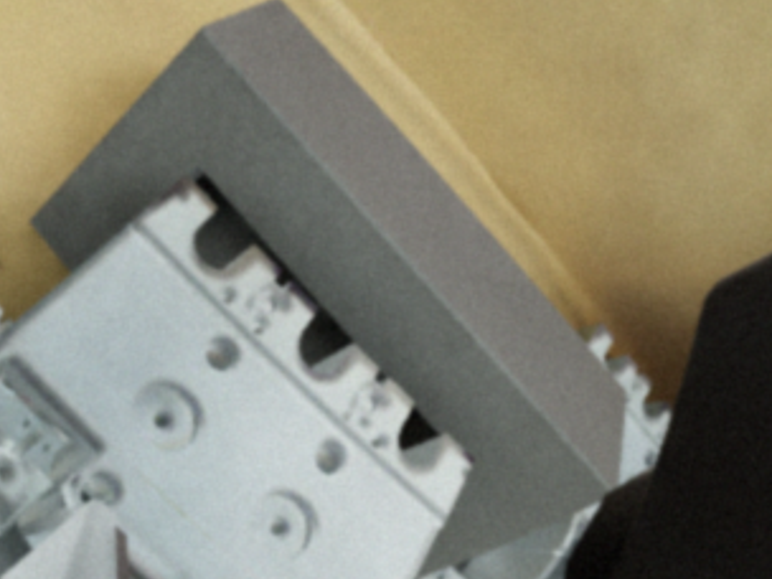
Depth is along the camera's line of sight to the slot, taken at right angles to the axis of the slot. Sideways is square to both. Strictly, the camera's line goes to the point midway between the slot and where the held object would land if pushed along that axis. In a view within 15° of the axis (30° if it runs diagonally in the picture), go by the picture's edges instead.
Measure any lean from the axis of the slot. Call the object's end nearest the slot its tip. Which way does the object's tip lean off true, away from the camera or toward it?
Toward

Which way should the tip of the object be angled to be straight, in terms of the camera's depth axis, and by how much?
Away from the camera, 12°

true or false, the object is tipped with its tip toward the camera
true

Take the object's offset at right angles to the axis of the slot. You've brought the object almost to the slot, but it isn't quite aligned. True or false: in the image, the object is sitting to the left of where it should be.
False

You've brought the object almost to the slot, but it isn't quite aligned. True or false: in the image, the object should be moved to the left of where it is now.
True

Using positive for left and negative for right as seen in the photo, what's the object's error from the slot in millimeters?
-3 mm

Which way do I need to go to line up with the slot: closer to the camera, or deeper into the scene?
Deeper into the scene.
